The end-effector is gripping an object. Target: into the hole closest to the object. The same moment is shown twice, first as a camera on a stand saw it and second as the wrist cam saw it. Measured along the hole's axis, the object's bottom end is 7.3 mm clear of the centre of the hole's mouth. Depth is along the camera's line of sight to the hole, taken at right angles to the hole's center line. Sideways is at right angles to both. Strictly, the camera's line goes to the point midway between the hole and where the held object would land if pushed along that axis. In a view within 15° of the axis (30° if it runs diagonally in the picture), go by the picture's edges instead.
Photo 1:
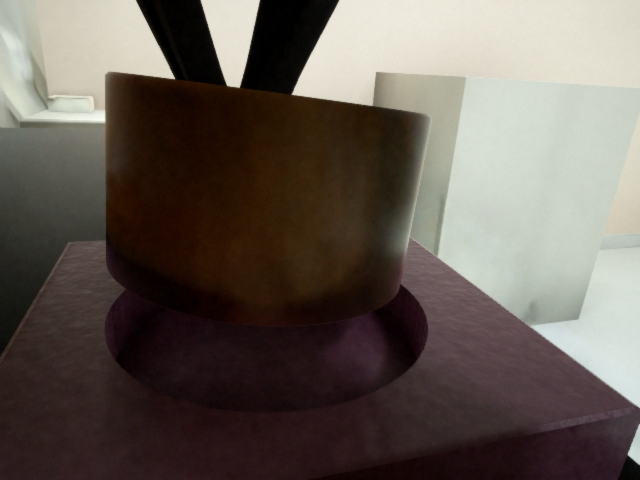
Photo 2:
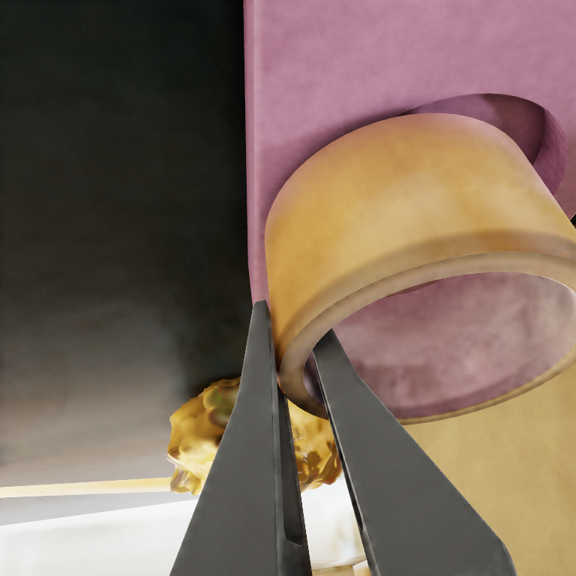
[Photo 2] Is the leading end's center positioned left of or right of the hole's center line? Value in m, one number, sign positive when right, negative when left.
-0.0129
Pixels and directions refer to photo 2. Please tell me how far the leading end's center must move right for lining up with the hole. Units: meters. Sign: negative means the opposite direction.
0.0129
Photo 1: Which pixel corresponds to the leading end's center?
(260, 260)
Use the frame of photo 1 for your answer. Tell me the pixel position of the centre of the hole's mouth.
(272, 304)
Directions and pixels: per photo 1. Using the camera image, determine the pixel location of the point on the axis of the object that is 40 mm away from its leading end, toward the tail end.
(273, 123)
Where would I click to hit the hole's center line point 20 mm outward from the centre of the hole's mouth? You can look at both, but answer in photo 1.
(274, 236)
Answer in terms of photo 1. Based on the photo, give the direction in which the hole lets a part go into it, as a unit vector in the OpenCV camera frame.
[-0.06, 0.94, 0.35]
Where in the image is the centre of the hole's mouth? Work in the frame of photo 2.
(430, 209)
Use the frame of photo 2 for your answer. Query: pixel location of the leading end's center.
(394, 231)
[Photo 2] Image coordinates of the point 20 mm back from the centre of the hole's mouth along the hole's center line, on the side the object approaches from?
(450, 257)
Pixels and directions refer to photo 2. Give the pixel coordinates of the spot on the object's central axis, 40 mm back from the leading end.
(430, 336)
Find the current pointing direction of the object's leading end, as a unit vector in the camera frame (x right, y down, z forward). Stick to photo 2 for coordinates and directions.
[-0.09, -0.78, 0.62]
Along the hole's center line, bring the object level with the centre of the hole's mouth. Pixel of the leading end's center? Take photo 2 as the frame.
(388, 214)
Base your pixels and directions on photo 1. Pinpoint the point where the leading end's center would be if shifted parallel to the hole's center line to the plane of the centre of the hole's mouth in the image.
(260, 282)
